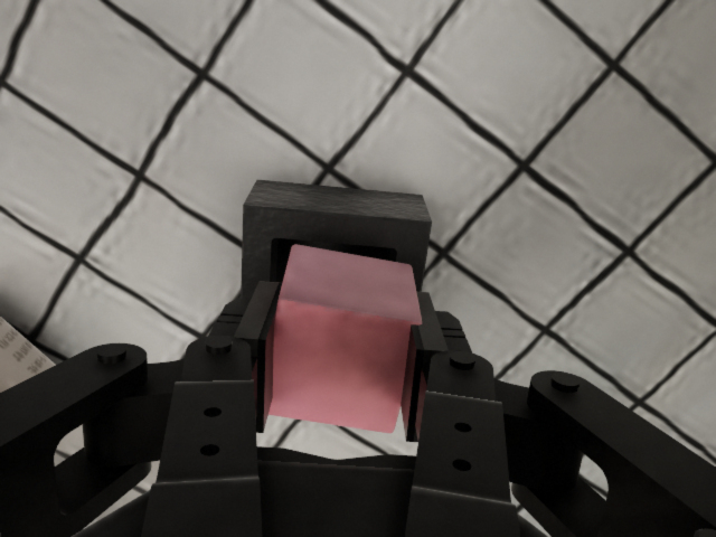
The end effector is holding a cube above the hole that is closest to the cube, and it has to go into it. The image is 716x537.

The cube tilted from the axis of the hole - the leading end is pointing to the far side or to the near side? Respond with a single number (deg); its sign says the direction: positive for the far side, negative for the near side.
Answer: -2
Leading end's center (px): x=342, y=304

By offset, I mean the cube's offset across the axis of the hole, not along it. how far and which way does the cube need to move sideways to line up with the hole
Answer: 3.7 mm left

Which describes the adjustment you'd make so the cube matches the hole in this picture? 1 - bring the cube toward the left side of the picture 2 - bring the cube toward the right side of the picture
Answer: 1
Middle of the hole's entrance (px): x=329, y=298
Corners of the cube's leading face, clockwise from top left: x=292, y=242, x=412, y=263, x=387, y=361, x=276, y=343

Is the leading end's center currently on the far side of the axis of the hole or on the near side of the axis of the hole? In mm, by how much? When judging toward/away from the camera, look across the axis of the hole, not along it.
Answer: 2.9 mm to the near side

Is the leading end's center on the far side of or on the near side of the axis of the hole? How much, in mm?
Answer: 2.9 mm to the near side
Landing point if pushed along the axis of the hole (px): x=342, y=290
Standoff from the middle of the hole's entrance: 9.5 mm

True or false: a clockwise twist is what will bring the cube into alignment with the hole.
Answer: False
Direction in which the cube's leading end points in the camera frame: [0.00, -0.42, 0.91]
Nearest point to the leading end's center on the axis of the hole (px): x=328, y=313
